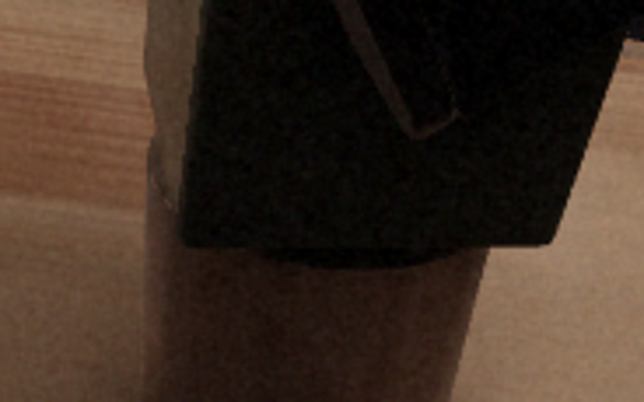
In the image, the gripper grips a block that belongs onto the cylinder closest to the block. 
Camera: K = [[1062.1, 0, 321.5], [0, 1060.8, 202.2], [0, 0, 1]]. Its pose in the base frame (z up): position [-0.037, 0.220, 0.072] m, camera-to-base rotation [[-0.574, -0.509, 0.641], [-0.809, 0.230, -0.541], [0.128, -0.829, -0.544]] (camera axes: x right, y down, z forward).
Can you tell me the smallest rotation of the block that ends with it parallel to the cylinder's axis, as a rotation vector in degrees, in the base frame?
[-1, 1, 0]

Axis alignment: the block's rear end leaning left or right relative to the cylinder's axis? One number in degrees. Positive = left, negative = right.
-2

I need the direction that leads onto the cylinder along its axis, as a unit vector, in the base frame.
[0.00, 0.00, -1.00]

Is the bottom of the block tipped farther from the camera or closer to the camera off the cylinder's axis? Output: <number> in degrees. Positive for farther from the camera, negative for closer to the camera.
+1

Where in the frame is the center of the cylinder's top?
x=326, y=162

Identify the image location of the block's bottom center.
x=333, y=149

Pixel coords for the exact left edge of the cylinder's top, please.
x=149, y=135

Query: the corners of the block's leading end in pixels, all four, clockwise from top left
x=140, y=64, x=448, y=76, x=559, y=249, x=171, y=252

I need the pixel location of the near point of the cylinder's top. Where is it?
x=309, y=267

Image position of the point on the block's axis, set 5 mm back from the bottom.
x=343, y=94

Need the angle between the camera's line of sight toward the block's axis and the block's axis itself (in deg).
59°

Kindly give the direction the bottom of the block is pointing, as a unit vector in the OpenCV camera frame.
[-0.15, 0.82, 0.55]

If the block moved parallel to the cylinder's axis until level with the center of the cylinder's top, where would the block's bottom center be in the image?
x=331, y=163
